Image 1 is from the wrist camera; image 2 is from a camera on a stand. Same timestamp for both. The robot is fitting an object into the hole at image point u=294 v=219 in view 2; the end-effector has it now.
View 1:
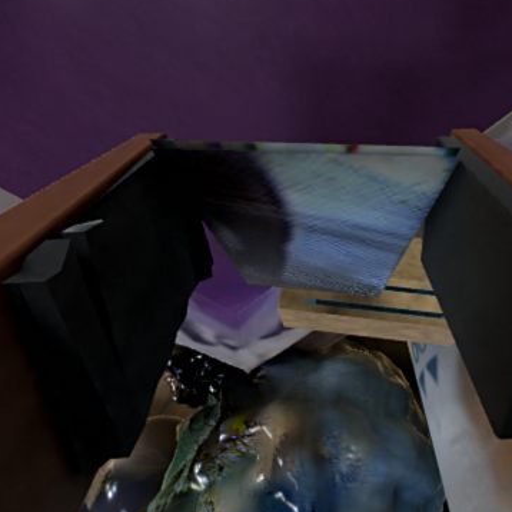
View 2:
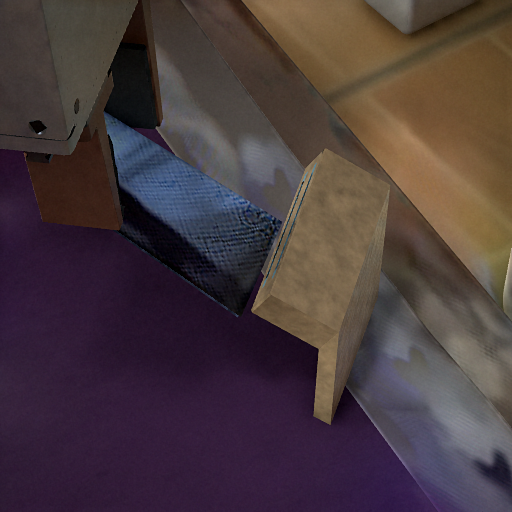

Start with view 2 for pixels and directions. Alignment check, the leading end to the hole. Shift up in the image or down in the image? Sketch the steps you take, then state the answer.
Leading end at [263, 270], hole at [294, 219]
Gap along the axis ≈ 3.4 mm
Pushed straight in, it lands at [271, 274]
Its miss has a component of 59.6 px down in the image
Scale that way ≈ 2.86 px/mm
Offset = 59.6 / 2.86 = 20.8 mm
Final answer: Up

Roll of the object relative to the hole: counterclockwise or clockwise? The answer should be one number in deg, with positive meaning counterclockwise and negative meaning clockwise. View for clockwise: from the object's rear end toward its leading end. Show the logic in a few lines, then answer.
Across its leading end, its midline runs from [243, 319] to [281, 222]
Matched to the hole, that would run from [242, 320] to [282, 221]
So it's rolled about 2° counterclockwise
Final answer: 2

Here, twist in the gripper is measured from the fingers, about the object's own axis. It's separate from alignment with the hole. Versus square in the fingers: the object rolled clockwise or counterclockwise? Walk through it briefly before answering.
Across its leading end, its midline runs from [243, 319] to [281, 222]
Square in the fingers, that would run from [247, 316] to [277, 226]
So it's rolled about 7° clockwise
Final answer: Clockwise

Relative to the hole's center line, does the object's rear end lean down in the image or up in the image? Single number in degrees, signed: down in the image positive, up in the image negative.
-4

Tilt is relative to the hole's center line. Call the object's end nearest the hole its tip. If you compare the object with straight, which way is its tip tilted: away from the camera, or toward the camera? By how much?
Away from the camera, 4 degrees

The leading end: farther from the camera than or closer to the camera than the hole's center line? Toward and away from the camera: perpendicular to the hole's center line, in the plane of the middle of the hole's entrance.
Closer

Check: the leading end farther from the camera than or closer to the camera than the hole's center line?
Closer

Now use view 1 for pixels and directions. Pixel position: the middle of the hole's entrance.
[380, 309]

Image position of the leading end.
[314, 289]

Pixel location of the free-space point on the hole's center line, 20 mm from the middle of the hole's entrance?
[390, 291]

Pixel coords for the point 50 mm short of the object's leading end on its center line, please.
[311, 241]

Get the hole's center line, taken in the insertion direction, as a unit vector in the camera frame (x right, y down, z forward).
[-0.04, 0.50, 0.87]

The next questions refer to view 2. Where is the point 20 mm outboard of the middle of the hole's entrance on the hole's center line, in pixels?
[246, 192]

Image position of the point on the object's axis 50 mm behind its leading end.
[144, 192]

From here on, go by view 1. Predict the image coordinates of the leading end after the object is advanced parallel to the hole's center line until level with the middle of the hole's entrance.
[314, 292]

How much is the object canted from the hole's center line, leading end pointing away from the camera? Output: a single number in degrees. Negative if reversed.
5
